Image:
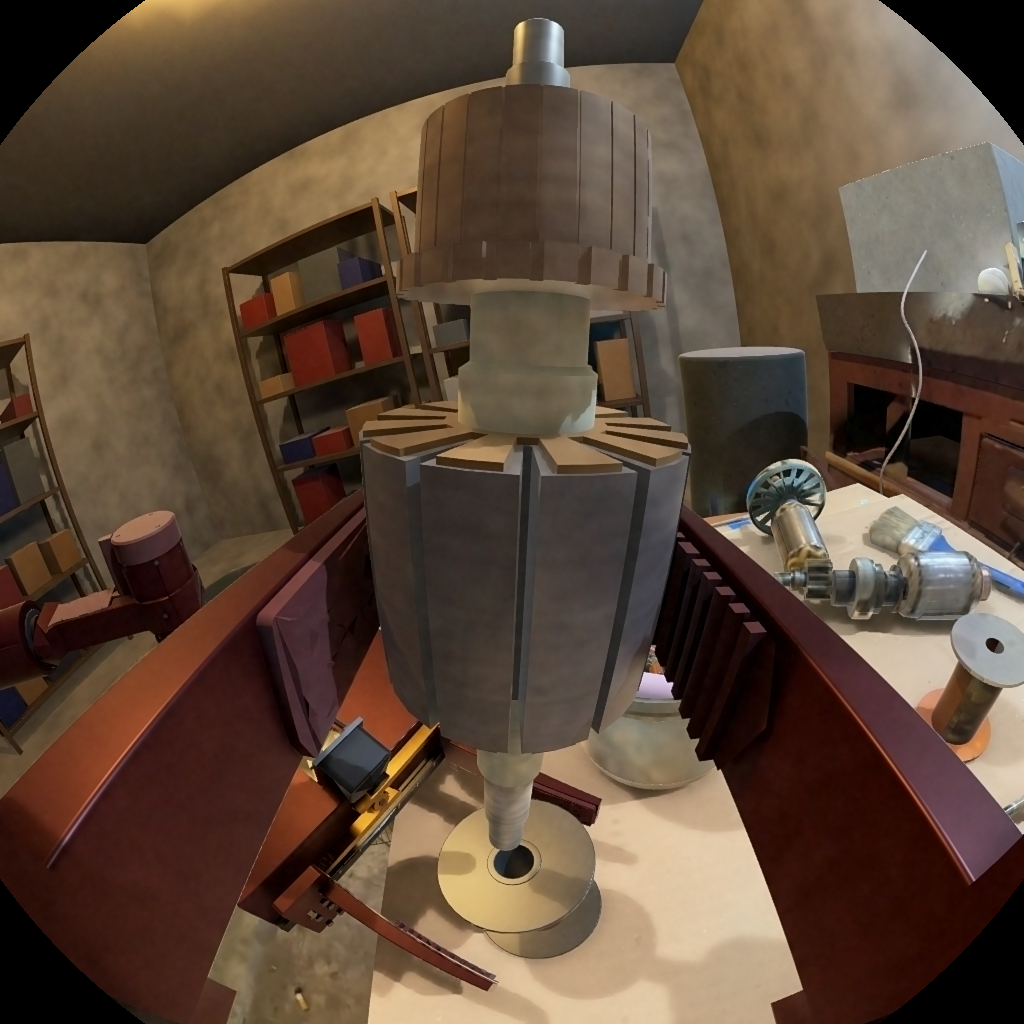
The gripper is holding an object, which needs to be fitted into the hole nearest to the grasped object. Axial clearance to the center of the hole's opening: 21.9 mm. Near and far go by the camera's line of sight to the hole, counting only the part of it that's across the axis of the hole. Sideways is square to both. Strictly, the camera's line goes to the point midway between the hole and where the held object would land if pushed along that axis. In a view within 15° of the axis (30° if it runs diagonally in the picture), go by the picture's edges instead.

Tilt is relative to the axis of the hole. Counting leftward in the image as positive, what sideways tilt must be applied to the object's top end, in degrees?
11°
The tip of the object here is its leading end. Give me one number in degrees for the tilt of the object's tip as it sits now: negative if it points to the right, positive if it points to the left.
+11°
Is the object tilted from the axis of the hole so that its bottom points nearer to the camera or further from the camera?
further
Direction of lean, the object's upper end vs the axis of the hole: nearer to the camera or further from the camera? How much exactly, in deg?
nearer, 6°
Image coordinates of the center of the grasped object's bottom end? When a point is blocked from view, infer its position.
(505, 838)
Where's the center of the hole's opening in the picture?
(513, 861)
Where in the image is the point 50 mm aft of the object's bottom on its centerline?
(510, 748)
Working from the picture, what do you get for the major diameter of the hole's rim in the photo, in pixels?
40 px
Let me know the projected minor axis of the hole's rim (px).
33 px
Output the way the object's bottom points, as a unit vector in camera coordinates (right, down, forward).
[-0.03, 0.92, 0.38]
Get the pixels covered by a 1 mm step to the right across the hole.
2.9
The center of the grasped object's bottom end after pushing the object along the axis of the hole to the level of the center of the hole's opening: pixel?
(518, 862)
